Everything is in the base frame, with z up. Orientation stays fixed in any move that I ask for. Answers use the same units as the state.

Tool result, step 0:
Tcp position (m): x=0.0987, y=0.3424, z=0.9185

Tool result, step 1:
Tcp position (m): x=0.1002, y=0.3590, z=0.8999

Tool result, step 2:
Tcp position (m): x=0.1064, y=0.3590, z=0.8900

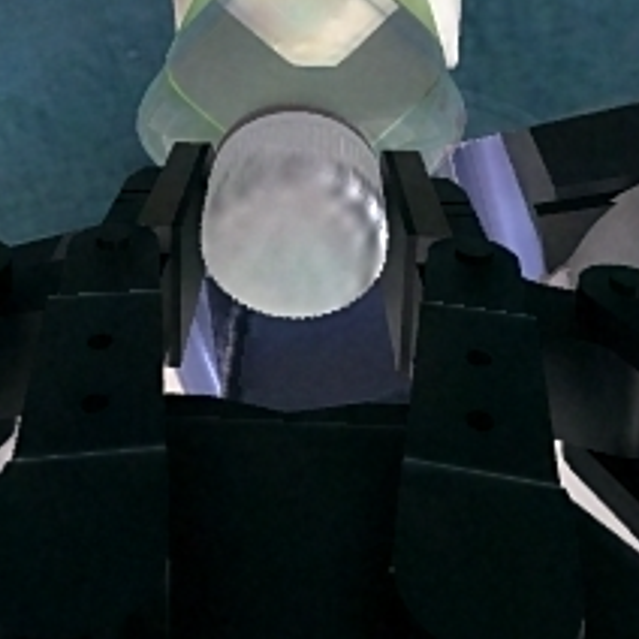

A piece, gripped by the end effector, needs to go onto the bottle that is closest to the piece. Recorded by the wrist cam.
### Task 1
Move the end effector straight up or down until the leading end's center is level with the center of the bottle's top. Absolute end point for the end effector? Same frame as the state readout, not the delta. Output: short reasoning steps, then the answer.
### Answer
Now at x=0.1064, y=0.3590, z=0.8900
Move by x=0.0000, y=0.0000, z=-0.0028
x: 0.1064 + 0.0000 = 0.1064
y: 0.3590 + 0.0000 = 0.3590
z: 0.8900 - 0.0028 = 0.8872
Answer: x=0.1064, y=0.3590, z=0.8872
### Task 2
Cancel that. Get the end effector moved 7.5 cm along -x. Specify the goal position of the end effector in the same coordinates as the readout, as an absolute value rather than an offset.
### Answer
x=0.0314, y=0.3590, z=0.8900
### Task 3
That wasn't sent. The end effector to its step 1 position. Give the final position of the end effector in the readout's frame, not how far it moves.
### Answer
x=0.1002, y=0.3590, z=0.8999
